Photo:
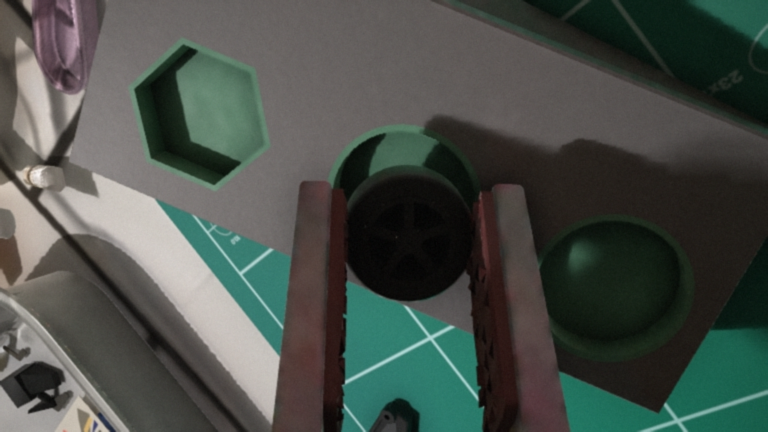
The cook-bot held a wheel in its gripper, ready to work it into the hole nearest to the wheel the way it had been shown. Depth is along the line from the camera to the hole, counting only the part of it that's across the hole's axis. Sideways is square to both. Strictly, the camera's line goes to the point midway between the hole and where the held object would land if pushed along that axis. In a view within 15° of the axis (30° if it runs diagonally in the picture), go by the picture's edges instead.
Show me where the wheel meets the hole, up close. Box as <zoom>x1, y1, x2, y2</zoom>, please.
<zoom>250, 60, 550, 360</zoom>
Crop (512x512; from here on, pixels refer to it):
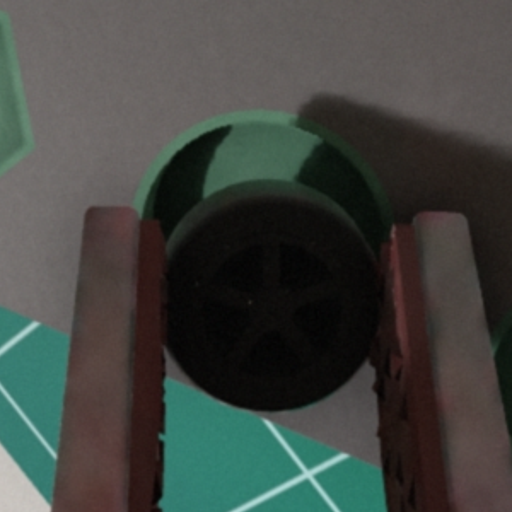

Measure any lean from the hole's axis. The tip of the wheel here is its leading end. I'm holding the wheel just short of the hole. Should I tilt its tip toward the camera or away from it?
Toward the camera.

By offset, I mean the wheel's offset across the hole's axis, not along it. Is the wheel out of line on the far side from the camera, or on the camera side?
On the far side from the camera, 2.5 mm.

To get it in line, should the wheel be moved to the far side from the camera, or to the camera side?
To the camera side, 2.5 mm.

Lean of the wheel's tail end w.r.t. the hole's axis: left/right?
Right

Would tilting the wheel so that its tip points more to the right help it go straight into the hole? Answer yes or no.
yes

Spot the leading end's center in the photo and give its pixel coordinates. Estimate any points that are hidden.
[265, 282]

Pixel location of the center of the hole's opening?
[260, 243]

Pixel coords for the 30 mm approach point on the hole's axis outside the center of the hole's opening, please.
[217, 332]

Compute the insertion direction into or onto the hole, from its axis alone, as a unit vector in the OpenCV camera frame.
[0.16, -0.30, 0.94]

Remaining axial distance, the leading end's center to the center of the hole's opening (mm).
4.7 mm
